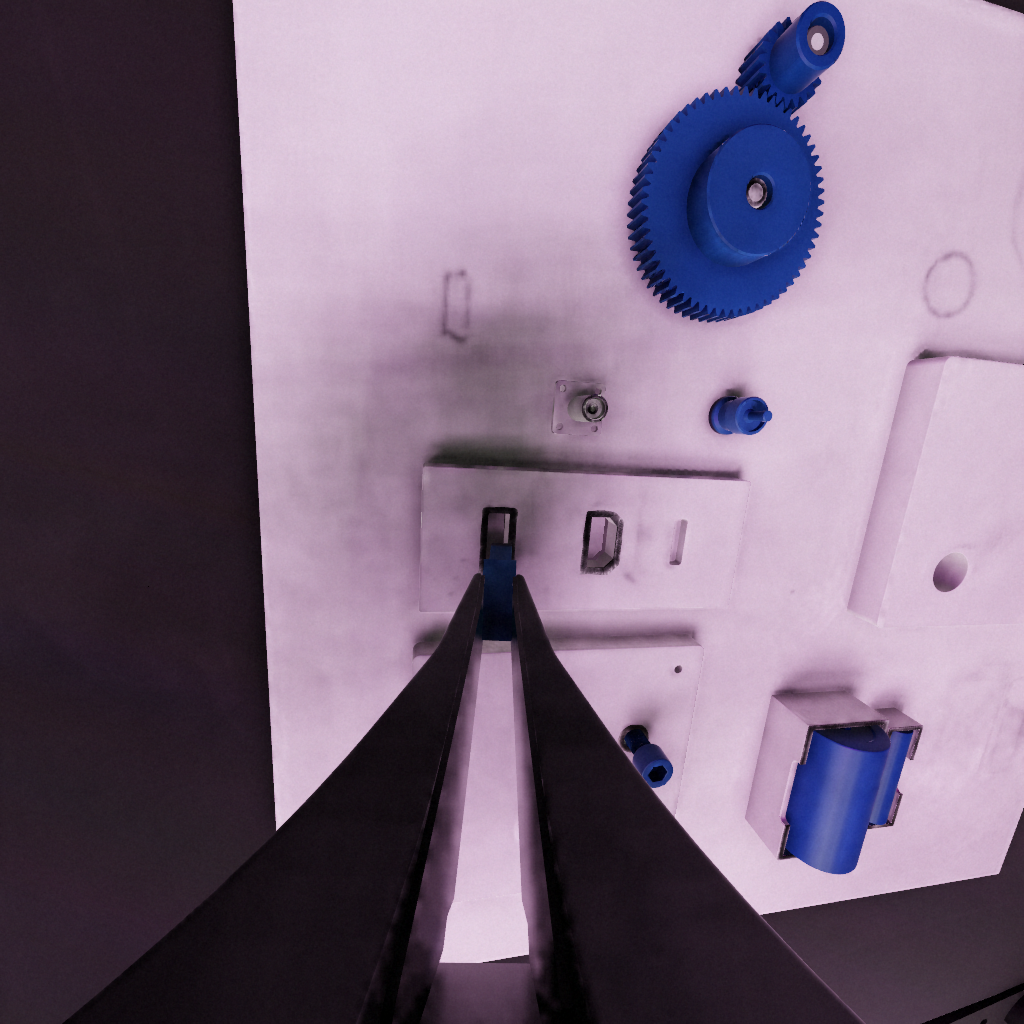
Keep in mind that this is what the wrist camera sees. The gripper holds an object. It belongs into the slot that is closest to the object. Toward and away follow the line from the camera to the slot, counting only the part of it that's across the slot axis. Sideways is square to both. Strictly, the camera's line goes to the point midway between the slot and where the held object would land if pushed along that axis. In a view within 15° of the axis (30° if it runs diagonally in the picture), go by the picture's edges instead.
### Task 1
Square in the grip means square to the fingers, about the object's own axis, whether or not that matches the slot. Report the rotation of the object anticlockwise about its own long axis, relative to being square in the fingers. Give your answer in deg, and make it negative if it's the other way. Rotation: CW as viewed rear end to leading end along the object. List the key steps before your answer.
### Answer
Across its leading end, its midline runs from (490, 567) to (511, 568)
Square in the fingers, that would run from (490, 567) to (511, 568)
So it's rolled about 0°
Answer: 0
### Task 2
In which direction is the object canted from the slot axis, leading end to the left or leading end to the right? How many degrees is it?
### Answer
right, 16°
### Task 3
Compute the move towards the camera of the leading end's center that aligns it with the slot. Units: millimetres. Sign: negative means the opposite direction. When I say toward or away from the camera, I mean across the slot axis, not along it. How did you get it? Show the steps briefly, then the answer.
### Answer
Leading end at (500, 568), slot at (497, 541)
Gap along the axis ≈ 9.8 mm
Pushed straight in, it lands at (496, 558)
Its miss has a component of 14.3 px further from the camera
Scale that way ≈ 2.83 px/mm
Offset = 14.3 / 2.83 = 5.1 mm
Answer: +5.1
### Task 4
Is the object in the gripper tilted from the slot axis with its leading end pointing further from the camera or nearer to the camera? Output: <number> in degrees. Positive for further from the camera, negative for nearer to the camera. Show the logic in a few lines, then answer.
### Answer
Leading end at (500, 568)
20 mm back along its center line: (498, 609)
If it were straight, that would be at (512, 593)
The difference has a component of 9.5 px further from the camera
At about 3.36 px/mm, that's 9.5 / 3.36 = 2.8 mm
Its rear end leans asin(2.8 / 20) = 8° that way, so its leading end points nearer to the camera
Answer: -8
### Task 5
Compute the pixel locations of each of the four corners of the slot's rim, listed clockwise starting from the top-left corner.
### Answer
(488, 512), (510, 513), (506, 569), (484, 569)
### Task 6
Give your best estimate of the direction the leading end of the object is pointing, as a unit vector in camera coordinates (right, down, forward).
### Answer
[0.02, -0.46, 0.89]
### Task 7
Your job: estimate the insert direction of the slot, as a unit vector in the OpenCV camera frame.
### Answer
[-0.18, -0.22, 0.96]
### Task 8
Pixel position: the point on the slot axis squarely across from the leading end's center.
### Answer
(502, 550)
